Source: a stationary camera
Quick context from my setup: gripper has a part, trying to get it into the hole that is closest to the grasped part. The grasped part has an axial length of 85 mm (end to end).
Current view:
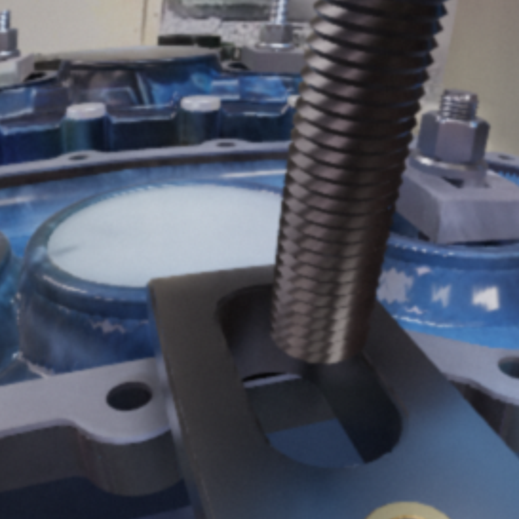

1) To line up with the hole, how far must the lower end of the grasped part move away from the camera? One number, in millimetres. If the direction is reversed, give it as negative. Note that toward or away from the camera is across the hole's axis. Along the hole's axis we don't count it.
-1.3
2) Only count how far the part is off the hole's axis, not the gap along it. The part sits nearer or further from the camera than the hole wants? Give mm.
Further, 1.3 mm.
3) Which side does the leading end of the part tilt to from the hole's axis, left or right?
Left
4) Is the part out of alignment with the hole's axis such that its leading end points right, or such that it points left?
Left
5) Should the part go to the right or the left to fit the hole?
It should go to the left.
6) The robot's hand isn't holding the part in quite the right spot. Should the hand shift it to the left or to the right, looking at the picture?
It should shift it to the left.
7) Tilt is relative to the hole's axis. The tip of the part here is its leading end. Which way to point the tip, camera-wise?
Toward the camera.
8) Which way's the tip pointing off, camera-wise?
Away from the camera.
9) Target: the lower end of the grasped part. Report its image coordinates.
(318, 328)
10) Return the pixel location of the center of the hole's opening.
(299, 358)
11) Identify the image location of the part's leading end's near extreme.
(317, 363)
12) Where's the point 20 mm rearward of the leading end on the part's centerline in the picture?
(337, 211)
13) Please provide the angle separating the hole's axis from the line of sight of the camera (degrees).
58
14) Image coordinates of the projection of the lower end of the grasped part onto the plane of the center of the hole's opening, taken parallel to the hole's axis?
(317, 354)
